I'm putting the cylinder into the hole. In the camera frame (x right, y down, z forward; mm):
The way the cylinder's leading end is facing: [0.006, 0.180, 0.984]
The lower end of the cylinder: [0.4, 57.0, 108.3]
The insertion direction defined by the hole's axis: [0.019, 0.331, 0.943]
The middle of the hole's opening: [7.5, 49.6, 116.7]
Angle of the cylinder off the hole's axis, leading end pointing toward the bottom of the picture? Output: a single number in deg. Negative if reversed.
-9

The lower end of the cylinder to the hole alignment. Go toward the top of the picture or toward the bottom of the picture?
Up

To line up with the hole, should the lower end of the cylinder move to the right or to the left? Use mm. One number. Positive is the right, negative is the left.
6.9

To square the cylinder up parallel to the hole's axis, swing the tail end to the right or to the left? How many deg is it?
Left, 1°
